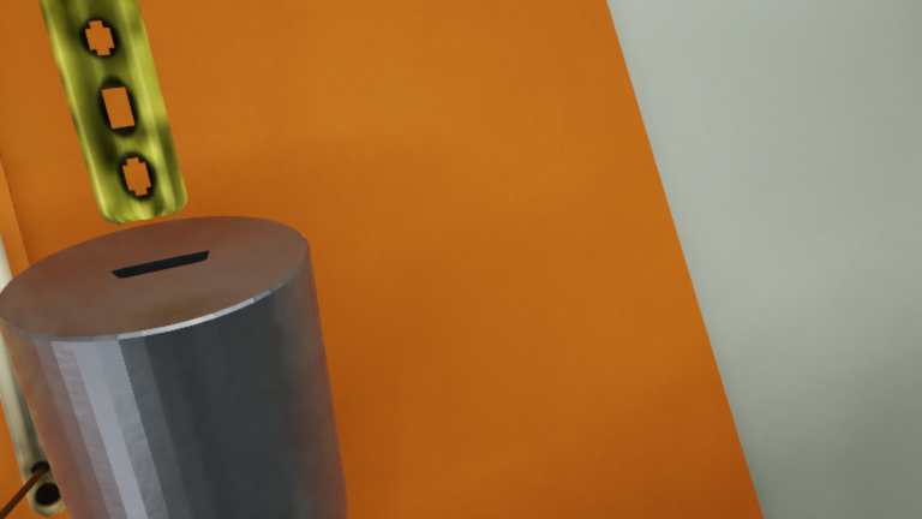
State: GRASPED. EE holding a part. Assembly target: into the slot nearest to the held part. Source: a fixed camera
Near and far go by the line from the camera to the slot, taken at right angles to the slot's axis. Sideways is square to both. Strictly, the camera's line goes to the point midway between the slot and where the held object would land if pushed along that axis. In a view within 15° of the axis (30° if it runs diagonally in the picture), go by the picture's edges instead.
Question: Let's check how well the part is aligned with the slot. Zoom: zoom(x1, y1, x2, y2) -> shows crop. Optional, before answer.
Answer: zoom(20, 10, 390, 380)
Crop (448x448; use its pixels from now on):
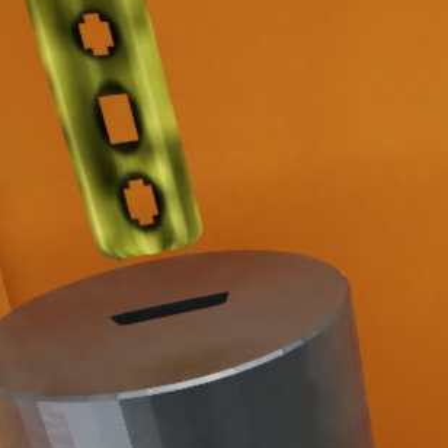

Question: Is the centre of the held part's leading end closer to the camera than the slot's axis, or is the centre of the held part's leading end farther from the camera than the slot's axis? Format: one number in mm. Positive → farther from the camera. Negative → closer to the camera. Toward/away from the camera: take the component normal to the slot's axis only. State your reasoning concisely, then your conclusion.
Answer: Leading end at x=154, y=253, slot at x=172, y=308
Gap along the axis ≈ 10.5 mm
Pushed straight in, it lands at x=172, y=323
Its miss has a component of 13.9 px closer to the camera
Scale that way ≈ 2.5 px/mm
Offset = 13.9 / 2.5 = 5.6 mm
=> -5.6

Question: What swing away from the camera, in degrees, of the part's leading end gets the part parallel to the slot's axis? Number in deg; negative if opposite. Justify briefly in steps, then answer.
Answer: If it were straight, the part would be seen about 73° from end-on
It's seen about 82° from end-on
Its rear end leans 82 - 73 = 9° farther from the camera, so its leading end points closer to the camera
=> +9

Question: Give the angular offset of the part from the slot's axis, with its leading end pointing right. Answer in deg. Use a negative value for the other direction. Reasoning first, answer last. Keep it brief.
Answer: Leading end at x=154, y=253
20 mm back along its center line: x=114, y=103
If it were straight, that would be at x=117, y=104
The difference has a component of 3.1 px left
At about 8.62 px/mm, that's 3.1 / 8.62 = 0.4 mm
Its rear end leans asin(0.4 / 20) = 1° that way, so its leading end points right
=> +1

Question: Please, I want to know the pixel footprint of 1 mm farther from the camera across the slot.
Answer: 2.4
